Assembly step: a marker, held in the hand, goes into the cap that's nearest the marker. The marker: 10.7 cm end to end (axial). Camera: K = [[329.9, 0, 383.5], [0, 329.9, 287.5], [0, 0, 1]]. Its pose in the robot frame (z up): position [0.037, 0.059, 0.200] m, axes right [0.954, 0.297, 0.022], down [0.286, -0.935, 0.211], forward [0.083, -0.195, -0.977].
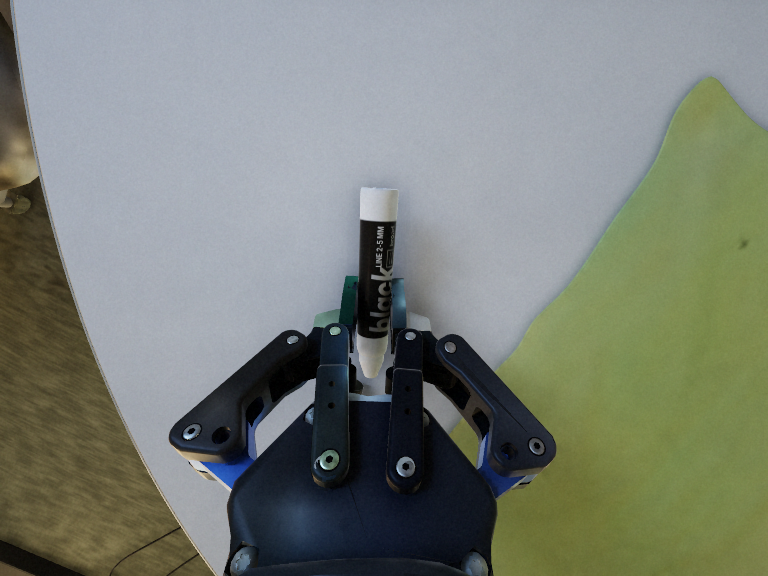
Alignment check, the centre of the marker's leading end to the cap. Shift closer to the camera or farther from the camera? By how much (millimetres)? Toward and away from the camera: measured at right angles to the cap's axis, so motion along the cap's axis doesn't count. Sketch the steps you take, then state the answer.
Leading end at (370, 374), cap at (351, 383)
Gap along the axis ≈ 12.5 mm
Pushed straight in, it lands at (364, 392)
Its miss has a component of 4.4 px closer to the camera
Scale that way ≈ 0.8 px/mm
Offset = 4.4 / 0.8 = 5.5 mm
Answer: 5.5 mm farther

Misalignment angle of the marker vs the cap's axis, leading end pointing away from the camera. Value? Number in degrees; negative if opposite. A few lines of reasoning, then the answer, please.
If it were straight, the marker would be seen about 65° from end-on
It's seen about 57° from end-on
Its tail end leans 65 - 57 = 8° closer to the camera, so its leading end points farther from the camera
Answer: 8

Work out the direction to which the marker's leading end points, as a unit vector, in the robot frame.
[0.25, -0.96, -0.10]

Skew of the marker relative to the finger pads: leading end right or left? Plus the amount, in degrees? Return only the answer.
0 deg

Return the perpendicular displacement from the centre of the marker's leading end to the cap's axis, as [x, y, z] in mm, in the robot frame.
[-8.9, -0.1, -6.5]

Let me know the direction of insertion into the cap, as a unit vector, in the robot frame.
[0.00, -1.00, 0.01]

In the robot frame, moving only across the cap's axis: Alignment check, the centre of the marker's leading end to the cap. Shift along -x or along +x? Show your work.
Move right ≈ -9.5 mm, along [0.99, 0.00, 0.10]
Move farther from the camera ≈ 5.6 mm, along [0.10, -0.01, -0.99]
x: -9.5 × 0.99 + 5.6 × 0.1 = -8.8 mm
Answer: -x

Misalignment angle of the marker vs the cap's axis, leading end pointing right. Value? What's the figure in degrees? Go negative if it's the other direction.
13

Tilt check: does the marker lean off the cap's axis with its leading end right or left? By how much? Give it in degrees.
13 deg right

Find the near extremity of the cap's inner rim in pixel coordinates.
(349, 389)

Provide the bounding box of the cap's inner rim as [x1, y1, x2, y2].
[340, 377, 362, 390]

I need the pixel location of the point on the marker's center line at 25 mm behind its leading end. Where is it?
(372, 337)

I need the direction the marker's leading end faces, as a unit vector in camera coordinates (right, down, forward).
[-0.05, 0.95, 0.31]
